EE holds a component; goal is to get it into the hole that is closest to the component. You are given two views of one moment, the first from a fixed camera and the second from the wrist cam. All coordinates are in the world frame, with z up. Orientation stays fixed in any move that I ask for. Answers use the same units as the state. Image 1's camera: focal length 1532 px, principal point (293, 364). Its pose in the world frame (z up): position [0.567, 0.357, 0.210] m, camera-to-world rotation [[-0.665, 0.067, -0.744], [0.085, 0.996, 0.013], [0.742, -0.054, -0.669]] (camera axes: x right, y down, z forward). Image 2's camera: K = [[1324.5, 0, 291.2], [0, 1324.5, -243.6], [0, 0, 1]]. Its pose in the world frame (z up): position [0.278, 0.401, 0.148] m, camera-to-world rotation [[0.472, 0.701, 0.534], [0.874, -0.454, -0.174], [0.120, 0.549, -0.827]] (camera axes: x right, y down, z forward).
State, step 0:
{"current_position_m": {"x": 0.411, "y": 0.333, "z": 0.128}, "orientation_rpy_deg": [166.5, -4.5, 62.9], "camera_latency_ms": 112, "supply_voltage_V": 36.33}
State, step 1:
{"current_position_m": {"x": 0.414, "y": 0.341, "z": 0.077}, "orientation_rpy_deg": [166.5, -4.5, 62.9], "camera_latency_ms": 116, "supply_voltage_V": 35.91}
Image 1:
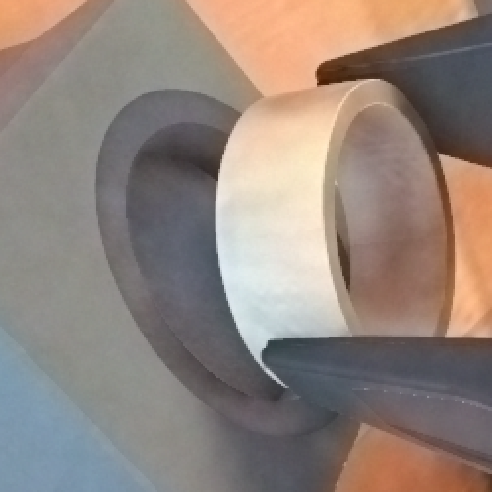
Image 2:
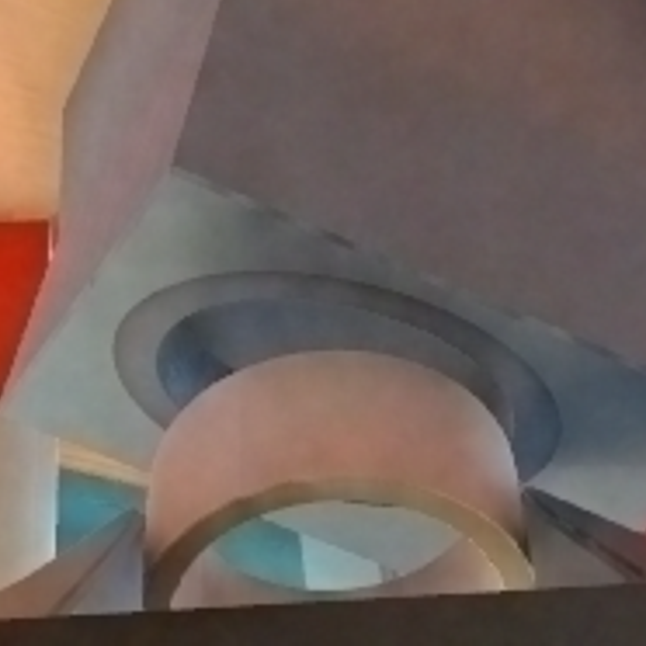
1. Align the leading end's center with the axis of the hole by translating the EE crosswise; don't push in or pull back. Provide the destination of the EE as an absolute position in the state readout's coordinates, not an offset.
{"x": 0.414, "y": 0.339, "z": 0.076}
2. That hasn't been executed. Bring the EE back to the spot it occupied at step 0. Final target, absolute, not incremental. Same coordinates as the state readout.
{"x": 0.411, "y": 0.333, "z": 0.128}
